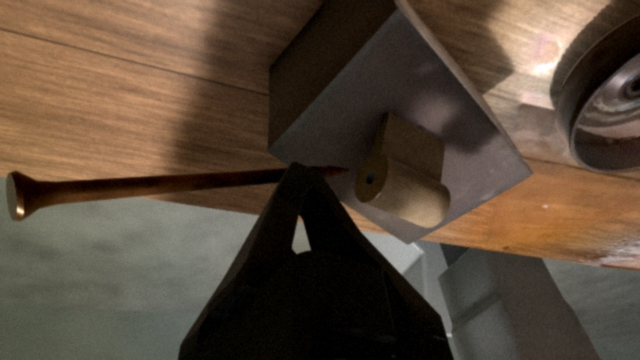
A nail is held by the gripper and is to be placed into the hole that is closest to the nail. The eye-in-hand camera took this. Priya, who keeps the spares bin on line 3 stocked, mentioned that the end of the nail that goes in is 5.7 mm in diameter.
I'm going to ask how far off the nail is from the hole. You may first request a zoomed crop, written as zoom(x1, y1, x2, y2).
zoom(300, 100, 400, 200)
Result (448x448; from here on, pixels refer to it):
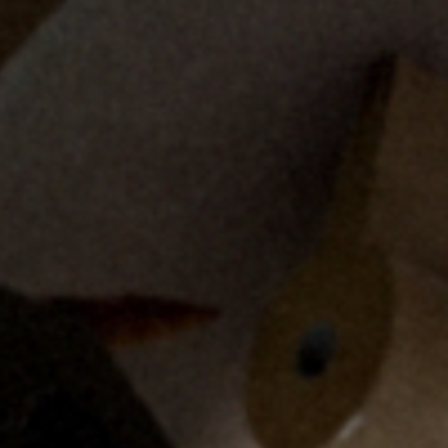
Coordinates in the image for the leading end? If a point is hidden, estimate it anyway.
[216, 313]
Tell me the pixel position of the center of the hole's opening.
[315, 350]
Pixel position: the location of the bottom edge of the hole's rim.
[303, 377]
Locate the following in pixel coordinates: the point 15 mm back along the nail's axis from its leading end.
[126, 320]
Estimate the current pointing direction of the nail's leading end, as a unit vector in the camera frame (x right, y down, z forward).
[0.67, -0.07, 0.74]
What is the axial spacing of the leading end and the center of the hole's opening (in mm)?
12 mm
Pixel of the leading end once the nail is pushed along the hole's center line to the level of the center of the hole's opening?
[302, 350]
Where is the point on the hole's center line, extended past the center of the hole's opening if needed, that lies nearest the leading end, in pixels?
[228, 312]
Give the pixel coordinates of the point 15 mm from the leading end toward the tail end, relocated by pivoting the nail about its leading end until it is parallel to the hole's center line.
[102, 264]
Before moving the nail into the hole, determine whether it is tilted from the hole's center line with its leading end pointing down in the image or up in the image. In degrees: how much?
Up, 17 degrees
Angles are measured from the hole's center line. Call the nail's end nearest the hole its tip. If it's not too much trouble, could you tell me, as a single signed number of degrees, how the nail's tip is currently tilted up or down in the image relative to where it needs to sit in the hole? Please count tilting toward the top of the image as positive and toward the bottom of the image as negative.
+17°
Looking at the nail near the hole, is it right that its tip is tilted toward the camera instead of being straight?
No
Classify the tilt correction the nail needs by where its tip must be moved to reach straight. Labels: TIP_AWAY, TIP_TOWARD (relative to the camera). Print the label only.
TIP_TOWARD
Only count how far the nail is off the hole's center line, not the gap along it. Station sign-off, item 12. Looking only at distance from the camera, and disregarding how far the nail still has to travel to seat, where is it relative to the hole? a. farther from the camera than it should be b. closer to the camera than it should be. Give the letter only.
a
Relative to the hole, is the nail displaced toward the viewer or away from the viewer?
Away from the viewer
